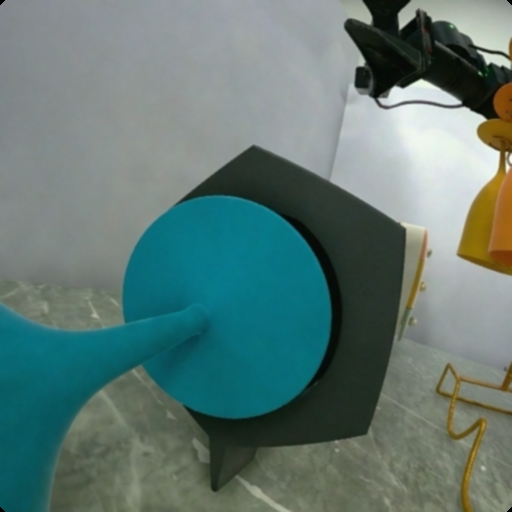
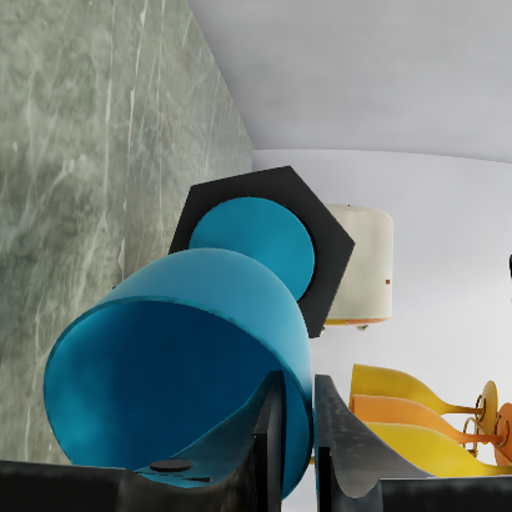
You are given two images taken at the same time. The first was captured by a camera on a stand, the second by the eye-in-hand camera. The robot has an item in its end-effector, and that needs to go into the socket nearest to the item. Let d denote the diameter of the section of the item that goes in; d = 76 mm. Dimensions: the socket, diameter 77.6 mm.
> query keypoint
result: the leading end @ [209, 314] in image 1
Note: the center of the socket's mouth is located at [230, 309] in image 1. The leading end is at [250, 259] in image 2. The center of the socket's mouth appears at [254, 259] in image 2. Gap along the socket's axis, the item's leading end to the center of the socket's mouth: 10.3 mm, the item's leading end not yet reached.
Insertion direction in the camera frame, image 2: [0.06, -0.25, 0.97]
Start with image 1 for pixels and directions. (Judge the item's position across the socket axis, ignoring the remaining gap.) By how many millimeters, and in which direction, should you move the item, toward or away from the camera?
1 mm toward the camera
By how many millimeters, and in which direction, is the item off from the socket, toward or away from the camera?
1 mm away from the camera
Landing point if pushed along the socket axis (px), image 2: [252, 258]
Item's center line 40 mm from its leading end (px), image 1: [117, 350]
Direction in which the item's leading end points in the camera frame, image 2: [0.07, -0.50, 0.86]
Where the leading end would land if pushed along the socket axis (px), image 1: [228, 311]
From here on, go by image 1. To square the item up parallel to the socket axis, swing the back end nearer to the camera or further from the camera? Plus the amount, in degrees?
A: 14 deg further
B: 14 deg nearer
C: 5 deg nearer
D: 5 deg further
A
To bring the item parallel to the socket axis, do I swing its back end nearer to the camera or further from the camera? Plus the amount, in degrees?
Further, 14 deg
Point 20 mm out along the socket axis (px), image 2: [249, 260]
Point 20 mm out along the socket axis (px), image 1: [190, 314]
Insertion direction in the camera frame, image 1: [0.50, 0.11, 0.86]
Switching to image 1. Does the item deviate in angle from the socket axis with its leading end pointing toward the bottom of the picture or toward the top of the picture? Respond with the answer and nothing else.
Up
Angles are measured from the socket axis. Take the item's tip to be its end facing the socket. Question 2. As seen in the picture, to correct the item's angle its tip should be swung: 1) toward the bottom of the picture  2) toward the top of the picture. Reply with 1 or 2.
1
